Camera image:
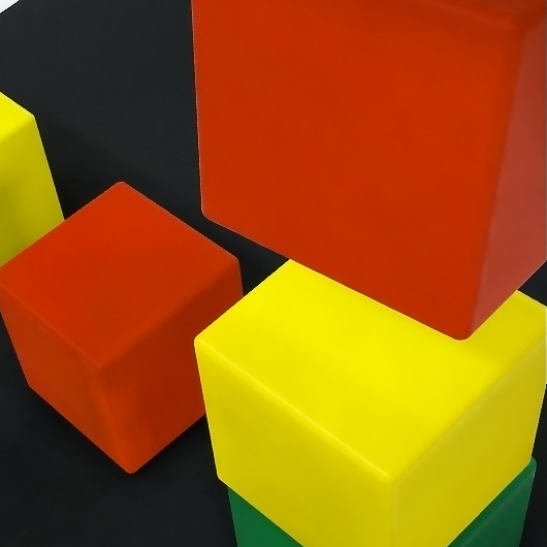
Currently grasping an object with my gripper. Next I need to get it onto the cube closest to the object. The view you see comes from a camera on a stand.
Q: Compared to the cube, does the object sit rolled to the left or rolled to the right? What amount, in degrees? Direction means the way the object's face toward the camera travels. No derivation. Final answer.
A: Right, 6°
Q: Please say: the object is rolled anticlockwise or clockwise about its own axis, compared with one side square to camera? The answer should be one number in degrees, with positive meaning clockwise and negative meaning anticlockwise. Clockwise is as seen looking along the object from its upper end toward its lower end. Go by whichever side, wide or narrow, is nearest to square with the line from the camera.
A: +29
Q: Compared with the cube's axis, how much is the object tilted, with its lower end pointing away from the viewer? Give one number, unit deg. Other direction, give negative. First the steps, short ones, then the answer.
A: If it were straight, the object would be seen about 47° from end-on
It's seen about 54° from end-on
Its upper end leans 54 - 47 = 7° away from the viewer, so its lower end points toward the viewer
Answer: -7
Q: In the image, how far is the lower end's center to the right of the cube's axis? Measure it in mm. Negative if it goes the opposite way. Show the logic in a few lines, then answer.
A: Lower end at [412, 201], cube at [372, 324]
Gap along the axis ≈ 34.0 mm
Pushed straight on, it lands at [406, 336]
Its miss has a component of 34.0 px to the right
Scale that way ≈ 5.45 px/mm
Offset = 34.0 / 5.45 = 6.2 mm
Answer: +6.2
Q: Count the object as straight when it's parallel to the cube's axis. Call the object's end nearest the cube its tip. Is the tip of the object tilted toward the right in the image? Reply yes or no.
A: no
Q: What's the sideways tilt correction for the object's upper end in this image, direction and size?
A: Left, 4°
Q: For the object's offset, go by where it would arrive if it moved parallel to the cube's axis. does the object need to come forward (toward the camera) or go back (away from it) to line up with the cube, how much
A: back, 2.6 mm
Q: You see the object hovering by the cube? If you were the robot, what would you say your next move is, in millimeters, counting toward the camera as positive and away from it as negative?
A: -2.6 mm
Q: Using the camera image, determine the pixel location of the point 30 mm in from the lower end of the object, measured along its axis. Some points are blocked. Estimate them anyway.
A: [432, 31]
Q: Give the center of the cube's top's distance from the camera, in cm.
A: 22.0 cm
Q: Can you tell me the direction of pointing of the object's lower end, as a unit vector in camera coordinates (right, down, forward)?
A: [0.07, 0.70, 0.72]
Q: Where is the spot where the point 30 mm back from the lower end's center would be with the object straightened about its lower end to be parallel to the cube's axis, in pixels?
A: [419, 46]
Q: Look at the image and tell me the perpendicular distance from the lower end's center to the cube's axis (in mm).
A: 6.8 mm
